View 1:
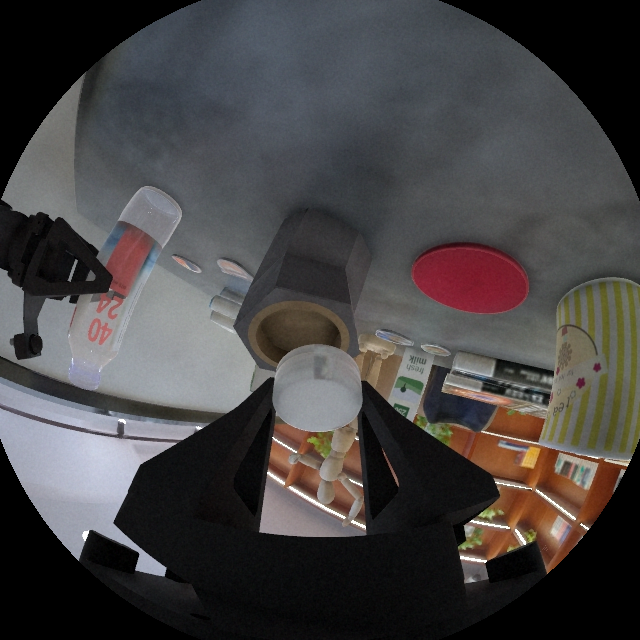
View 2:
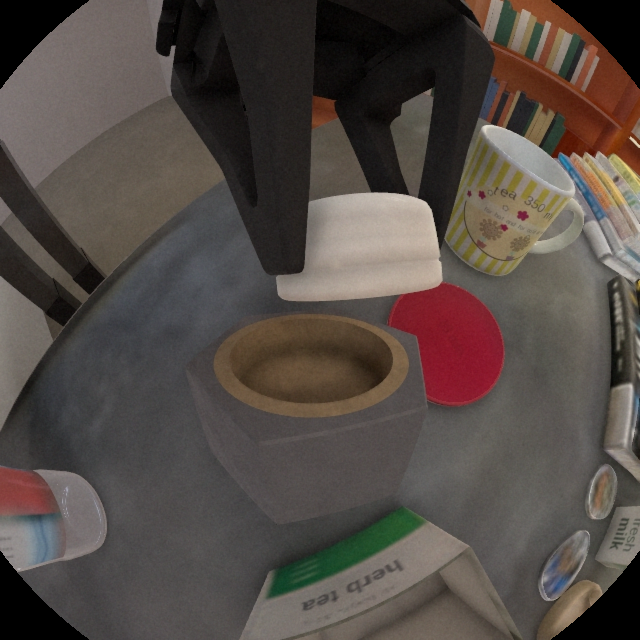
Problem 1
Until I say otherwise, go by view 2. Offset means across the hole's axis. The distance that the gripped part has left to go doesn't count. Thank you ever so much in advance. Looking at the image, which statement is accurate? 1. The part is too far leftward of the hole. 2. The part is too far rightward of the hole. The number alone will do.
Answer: 2
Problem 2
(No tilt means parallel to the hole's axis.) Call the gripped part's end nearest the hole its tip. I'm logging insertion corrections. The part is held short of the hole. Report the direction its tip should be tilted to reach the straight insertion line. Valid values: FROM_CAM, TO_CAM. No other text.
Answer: FROM_CAM
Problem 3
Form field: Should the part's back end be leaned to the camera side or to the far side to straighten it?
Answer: The back end should be leaned 11° to the camera side.
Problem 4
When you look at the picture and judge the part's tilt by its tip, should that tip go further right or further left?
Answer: The tip should go further left.
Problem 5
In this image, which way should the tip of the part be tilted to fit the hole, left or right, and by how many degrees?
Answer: Left, 8 degrees
